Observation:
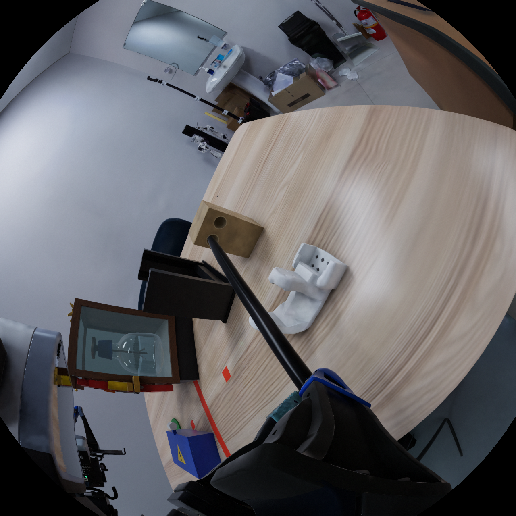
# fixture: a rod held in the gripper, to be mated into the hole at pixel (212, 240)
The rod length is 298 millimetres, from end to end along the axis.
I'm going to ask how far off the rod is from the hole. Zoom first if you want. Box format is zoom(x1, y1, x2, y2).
zoom(160, 180, 260, 280)
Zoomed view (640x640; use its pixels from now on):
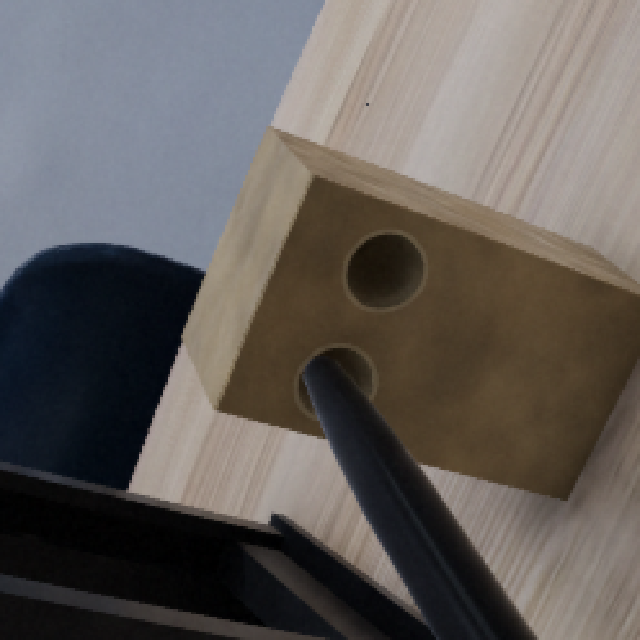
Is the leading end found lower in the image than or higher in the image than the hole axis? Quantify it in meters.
0.012 m higher
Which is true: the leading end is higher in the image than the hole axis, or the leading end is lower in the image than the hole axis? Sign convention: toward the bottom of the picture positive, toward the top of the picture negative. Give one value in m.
-0.012
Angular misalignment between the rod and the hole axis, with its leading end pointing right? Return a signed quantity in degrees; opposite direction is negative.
1
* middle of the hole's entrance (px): (336,384)
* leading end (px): (320,370)
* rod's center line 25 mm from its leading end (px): (356,428)
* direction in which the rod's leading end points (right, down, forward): [-0.43, -0.48, 0.76]
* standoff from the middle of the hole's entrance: 0.016 m
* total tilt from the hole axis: 1°
